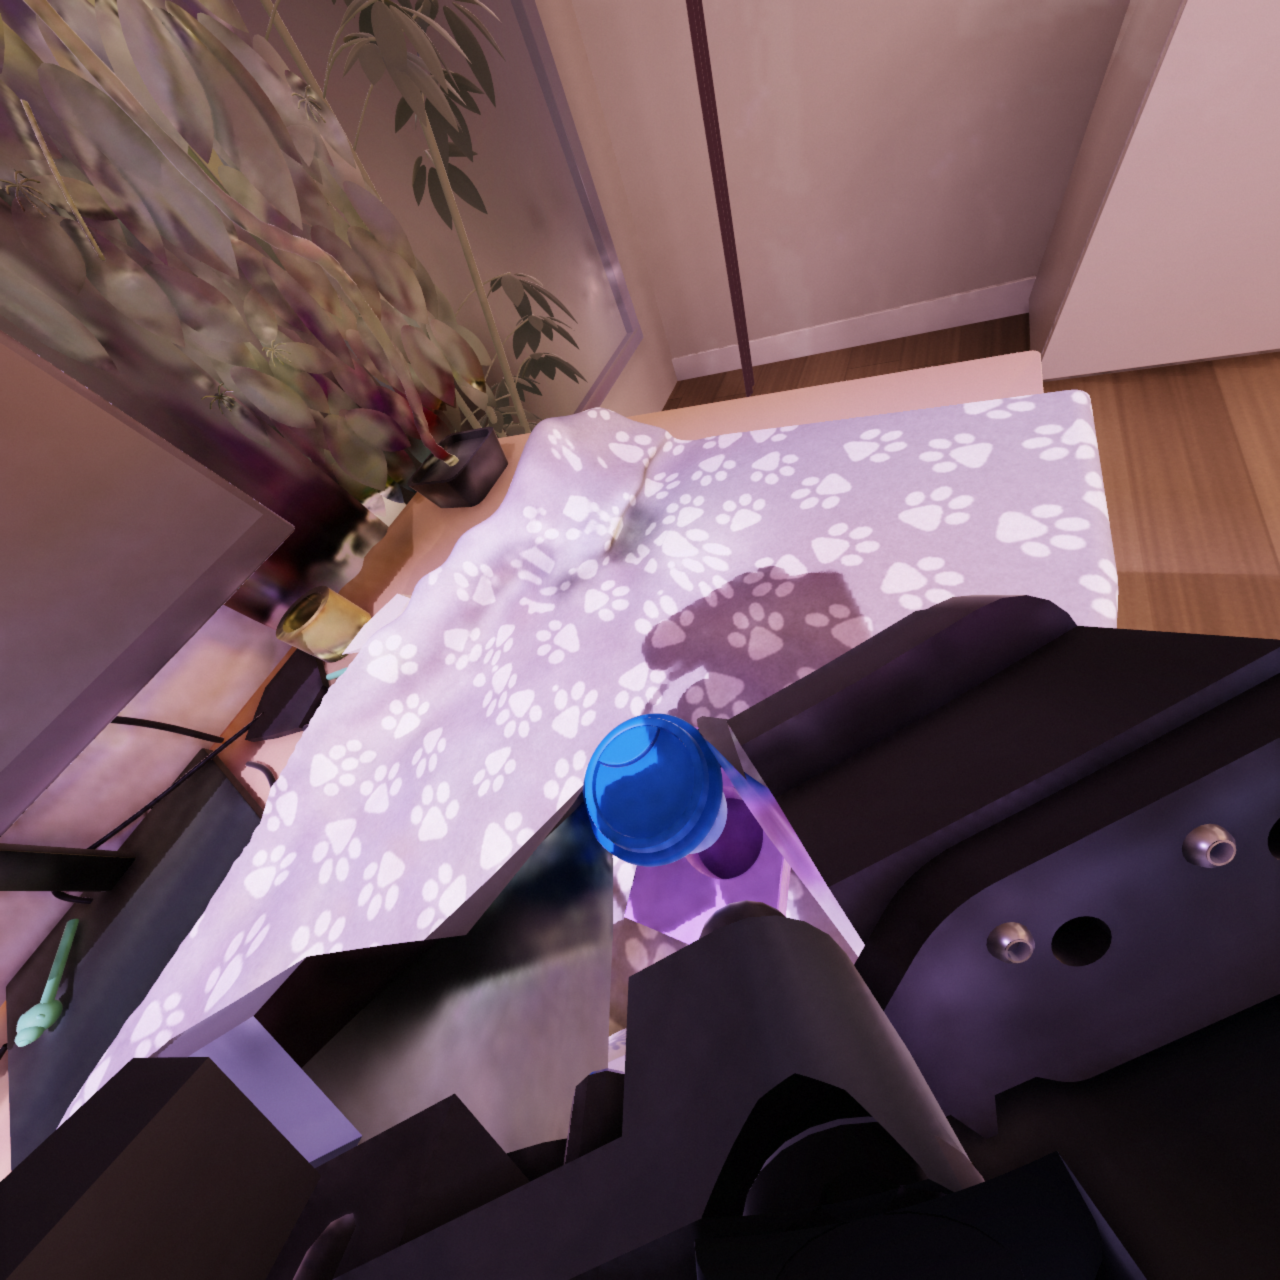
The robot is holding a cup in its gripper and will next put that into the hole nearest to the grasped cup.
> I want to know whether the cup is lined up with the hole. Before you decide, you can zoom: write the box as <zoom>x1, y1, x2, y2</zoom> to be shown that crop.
<zoom>610, 740, 790, 920</zoom>
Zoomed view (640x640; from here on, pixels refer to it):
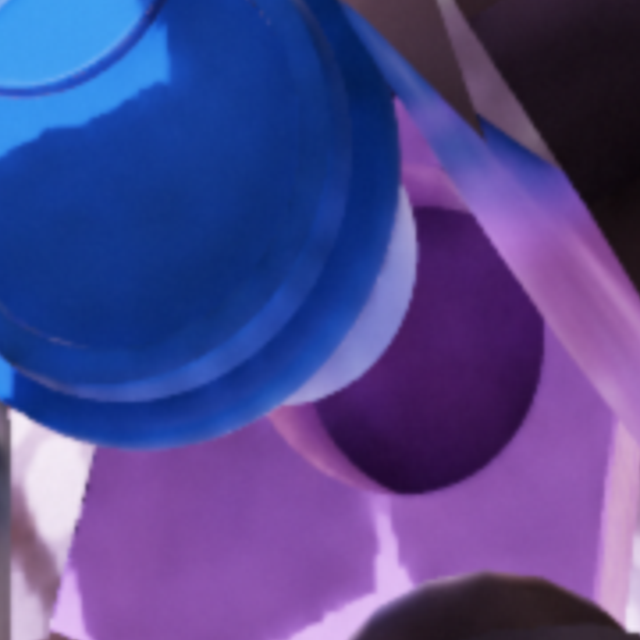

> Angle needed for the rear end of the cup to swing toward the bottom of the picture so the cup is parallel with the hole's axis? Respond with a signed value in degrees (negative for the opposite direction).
0

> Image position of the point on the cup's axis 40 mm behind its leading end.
[132, 148]

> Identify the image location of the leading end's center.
[277, 247]

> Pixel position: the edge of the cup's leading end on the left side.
[145, 256]

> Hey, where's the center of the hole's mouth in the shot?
[385, 316]

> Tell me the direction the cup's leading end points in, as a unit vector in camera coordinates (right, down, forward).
[0.36, 0.51, 0.78]

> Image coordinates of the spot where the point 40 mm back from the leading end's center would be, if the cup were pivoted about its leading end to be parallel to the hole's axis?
[132, 152]

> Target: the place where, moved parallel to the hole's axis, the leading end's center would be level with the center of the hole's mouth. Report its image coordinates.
[338, 286]

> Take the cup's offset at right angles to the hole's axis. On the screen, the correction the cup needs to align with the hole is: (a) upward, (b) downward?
(b) downward

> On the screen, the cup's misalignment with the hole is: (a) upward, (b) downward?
(a) upward
